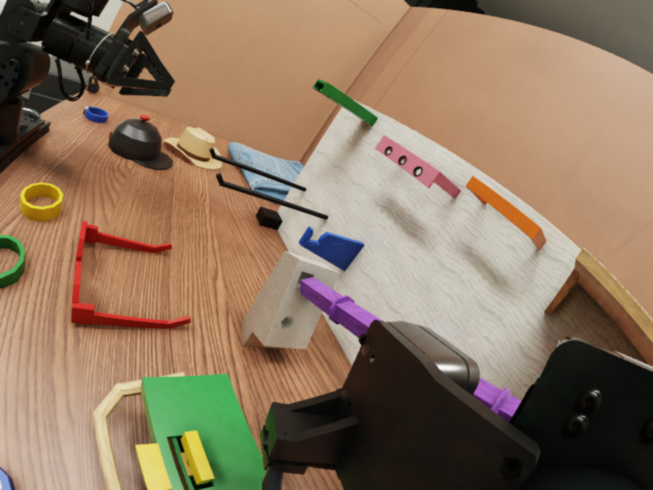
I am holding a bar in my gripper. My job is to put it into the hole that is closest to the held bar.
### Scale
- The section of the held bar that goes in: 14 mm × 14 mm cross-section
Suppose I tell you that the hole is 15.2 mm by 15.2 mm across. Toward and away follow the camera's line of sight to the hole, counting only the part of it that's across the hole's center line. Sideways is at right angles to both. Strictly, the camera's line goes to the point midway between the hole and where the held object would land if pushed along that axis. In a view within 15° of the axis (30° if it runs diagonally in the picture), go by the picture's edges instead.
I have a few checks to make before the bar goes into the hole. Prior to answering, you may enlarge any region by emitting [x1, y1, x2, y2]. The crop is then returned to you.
[260, 250, 360, 350]
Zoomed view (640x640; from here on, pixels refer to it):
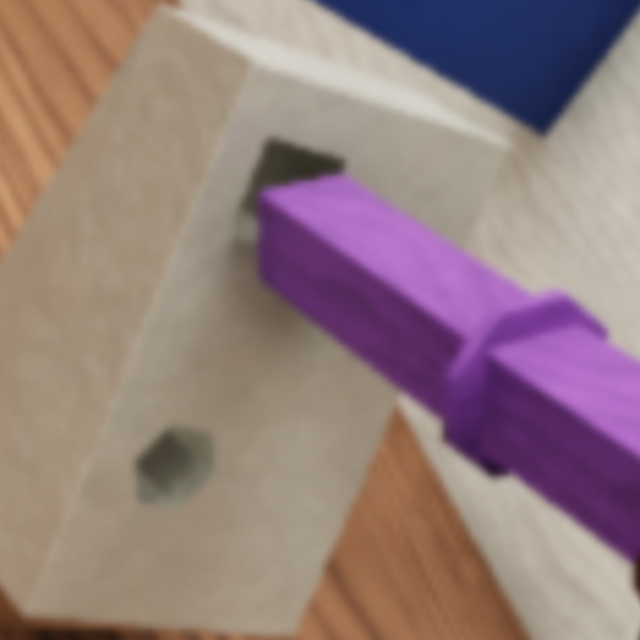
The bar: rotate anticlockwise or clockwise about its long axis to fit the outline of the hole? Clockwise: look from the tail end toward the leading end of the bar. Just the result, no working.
clockwise
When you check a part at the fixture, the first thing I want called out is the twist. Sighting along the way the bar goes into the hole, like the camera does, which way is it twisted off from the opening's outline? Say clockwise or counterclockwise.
counterclockwise
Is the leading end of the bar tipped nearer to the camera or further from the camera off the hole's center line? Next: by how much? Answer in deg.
further, 4°
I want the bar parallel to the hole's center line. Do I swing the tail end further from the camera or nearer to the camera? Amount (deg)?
further, 4°
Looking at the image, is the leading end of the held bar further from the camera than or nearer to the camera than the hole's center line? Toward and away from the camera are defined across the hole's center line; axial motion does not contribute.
further
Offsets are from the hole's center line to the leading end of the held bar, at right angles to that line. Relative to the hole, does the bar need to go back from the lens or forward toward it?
Forward toward the lens, 2.3 mm.
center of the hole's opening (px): (288, 197)
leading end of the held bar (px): (300, 226)
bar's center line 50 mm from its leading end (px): (503, 368)
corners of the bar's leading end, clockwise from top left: (257, 190), (343, 172), (342, 261), (258, 281)
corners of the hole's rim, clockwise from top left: (268, 136), (347, 160), (307, 254), (227, 234)
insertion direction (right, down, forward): [-0.59, -0.27, 0.76]
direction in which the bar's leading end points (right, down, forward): [-0.55, -0.24, 0.80]
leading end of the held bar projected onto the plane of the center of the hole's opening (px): (288, 218)
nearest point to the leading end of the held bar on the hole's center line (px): (300, 205)
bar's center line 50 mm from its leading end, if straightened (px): (521, 377)
